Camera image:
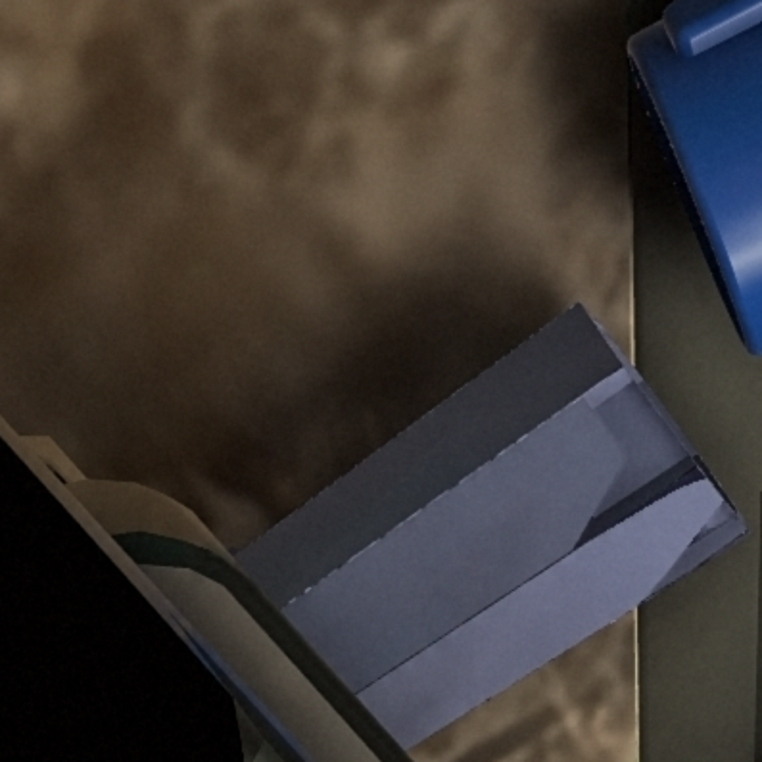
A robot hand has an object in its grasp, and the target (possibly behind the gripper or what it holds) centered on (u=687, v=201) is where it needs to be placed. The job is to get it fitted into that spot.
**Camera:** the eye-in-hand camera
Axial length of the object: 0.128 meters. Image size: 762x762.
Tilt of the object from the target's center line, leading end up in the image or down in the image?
up
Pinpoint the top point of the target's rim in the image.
(628, 53)
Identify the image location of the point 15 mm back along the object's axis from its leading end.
(461, 554)
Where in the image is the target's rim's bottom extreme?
(746, 347)
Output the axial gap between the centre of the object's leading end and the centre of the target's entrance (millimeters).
6
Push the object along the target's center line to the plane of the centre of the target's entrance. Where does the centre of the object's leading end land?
(759, 377)
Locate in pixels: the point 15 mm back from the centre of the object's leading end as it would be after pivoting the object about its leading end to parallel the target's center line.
(436, 510)
